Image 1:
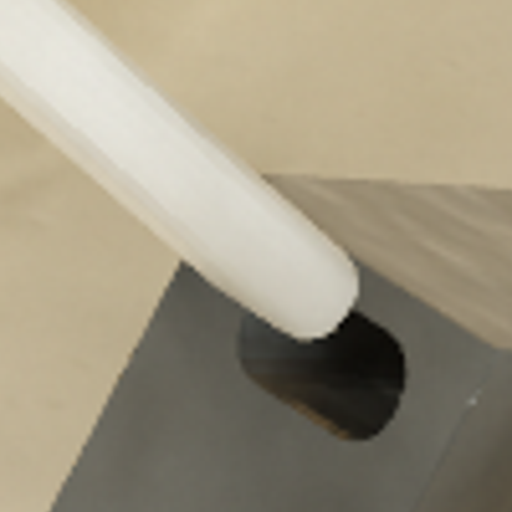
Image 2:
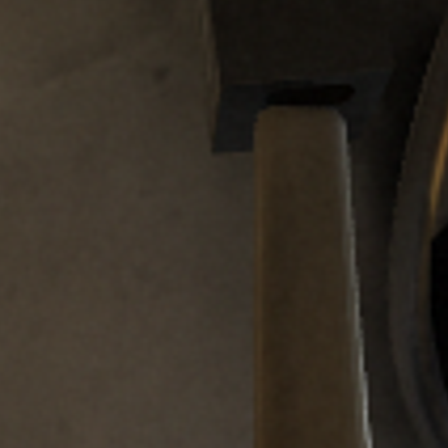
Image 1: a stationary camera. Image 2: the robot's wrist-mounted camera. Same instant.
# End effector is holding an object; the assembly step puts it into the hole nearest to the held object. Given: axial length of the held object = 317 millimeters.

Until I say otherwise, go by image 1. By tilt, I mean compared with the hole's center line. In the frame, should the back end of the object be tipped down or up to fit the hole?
down

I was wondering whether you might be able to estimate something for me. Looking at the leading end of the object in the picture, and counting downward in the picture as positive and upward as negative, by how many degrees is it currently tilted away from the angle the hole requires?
+20°

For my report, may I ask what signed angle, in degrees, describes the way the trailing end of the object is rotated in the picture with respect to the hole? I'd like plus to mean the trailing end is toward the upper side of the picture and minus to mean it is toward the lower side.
+20°

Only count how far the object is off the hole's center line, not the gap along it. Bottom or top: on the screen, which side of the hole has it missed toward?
top

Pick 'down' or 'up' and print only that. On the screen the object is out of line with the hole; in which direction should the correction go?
down
